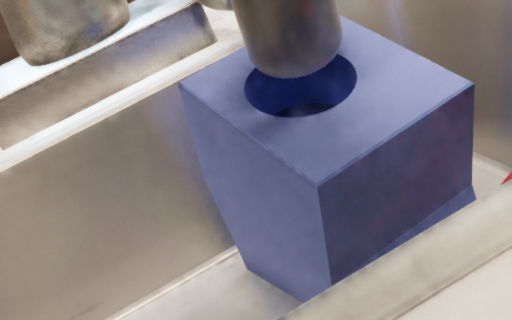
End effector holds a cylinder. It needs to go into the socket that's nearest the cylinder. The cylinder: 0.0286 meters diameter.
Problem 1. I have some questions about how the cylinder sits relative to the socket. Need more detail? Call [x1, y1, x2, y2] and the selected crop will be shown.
[220, 0, 410, 190]
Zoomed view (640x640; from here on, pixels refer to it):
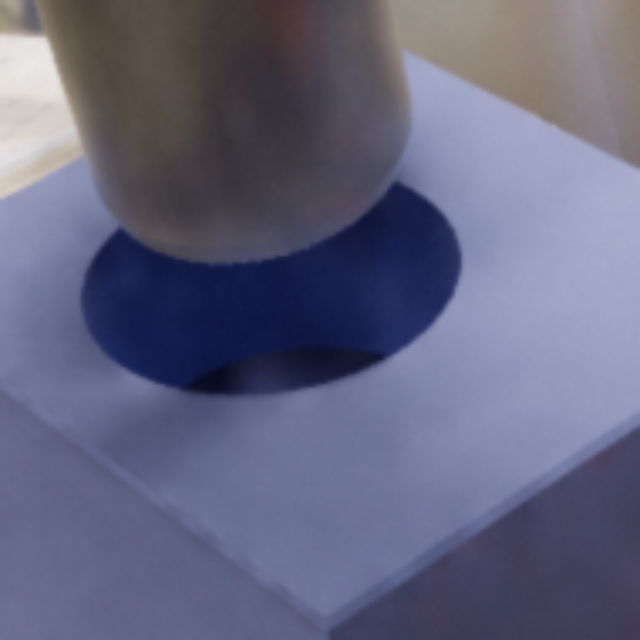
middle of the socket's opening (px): x=269, y=274
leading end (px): x=256, y=158
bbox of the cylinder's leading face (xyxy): [102, 56, 413, 268]
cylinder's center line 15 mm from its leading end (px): x=220, y=23
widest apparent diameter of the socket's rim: 383 px
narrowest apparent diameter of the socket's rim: 224 px
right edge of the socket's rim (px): x=459, y=245
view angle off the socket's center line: 54.2°
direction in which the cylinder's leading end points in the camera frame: [0.23, 0.65, 0.72]
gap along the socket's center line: 5 mm
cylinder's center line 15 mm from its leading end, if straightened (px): x=234, y=10
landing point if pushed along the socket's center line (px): x=263, y=205

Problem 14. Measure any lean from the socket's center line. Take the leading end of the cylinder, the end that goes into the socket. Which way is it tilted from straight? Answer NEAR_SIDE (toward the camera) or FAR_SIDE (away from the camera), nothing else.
FAR_SIDE

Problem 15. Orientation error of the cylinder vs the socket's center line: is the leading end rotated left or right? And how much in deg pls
right, 4.8°

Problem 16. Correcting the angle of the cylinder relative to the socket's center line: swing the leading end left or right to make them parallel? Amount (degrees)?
left, 4.8°

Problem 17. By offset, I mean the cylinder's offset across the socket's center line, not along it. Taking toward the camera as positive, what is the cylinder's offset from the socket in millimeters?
-11 mm

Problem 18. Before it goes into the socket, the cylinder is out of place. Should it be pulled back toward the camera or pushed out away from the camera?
Pulled back
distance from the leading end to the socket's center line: 11 mm
